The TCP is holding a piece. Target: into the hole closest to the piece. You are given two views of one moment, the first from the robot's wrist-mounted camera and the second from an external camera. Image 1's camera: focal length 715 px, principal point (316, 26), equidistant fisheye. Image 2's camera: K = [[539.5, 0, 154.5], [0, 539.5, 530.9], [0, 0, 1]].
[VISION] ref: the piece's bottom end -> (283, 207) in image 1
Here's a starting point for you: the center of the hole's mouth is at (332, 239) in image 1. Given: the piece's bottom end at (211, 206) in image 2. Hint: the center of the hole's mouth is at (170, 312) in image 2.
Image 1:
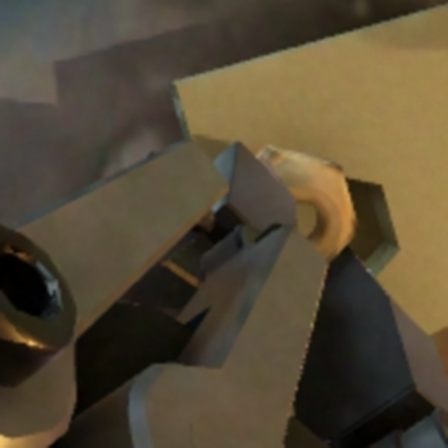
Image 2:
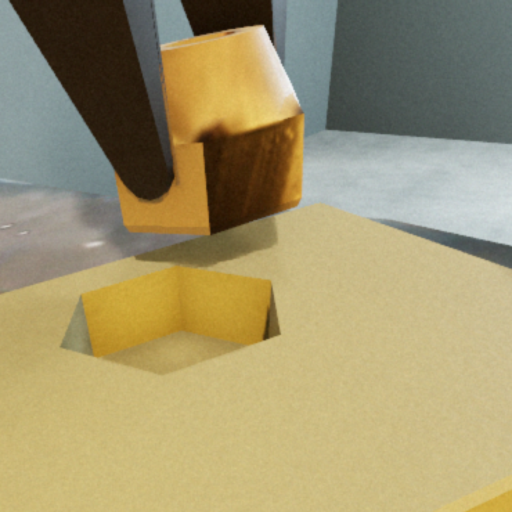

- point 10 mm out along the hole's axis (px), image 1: (345, 248)
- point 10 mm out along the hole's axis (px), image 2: (163, 235)
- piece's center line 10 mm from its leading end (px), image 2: (205, 122)
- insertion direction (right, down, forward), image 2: [0.11, 0.69, 0.72]
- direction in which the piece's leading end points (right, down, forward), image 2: [0.16, 0.71, 0.69]
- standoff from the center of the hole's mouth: 9 mm
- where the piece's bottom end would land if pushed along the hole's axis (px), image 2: (213, 267)
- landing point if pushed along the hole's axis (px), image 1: (275, 201)

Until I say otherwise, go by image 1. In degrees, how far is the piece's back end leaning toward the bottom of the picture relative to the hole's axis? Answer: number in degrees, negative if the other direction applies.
3

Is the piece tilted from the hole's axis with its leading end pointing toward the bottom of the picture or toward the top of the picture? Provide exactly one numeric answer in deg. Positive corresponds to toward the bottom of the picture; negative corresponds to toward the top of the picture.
-3

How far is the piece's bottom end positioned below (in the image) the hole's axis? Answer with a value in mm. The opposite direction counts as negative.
-9

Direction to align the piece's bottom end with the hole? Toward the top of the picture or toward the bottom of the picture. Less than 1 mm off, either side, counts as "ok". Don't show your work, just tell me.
down

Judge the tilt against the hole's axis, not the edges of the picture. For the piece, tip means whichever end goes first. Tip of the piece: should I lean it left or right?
Left.

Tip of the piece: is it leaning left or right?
Right.

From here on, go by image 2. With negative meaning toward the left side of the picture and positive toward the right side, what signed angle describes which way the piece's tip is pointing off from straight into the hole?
+3°

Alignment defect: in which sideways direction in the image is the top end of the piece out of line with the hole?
Left
